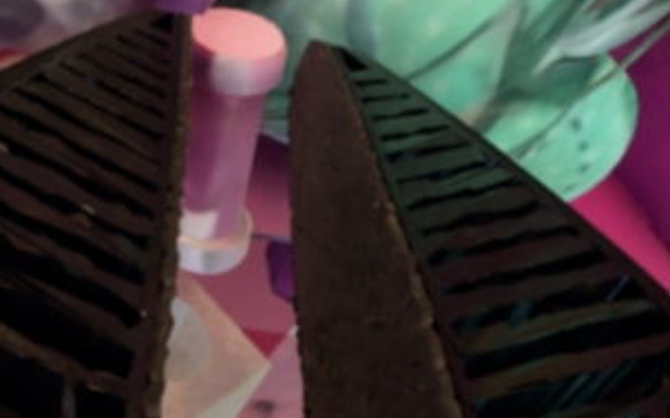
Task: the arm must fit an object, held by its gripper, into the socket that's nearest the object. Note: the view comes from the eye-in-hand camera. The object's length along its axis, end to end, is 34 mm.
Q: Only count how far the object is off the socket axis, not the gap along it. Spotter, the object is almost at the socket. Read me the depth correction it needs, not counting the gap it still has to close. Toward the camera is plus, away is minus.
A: +2.6 mm
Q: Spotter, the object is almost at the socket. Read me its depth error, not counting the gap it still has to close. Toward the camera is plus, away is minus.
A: -2.6 mm
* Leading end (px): (201, 244)
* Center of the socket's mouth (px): (160, 334)
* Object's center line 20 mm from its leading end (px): (227, 125)
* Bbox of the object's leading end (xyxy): [155, 212, 246, 277]
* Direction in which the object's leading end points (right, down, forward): [-0.18, 0.85, 0.50]
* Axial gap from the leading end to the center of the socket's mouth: 16.1 mm
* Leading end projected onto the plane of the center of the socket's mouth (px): (160, 318)
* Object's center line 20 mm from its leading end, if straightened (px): (259, 137)
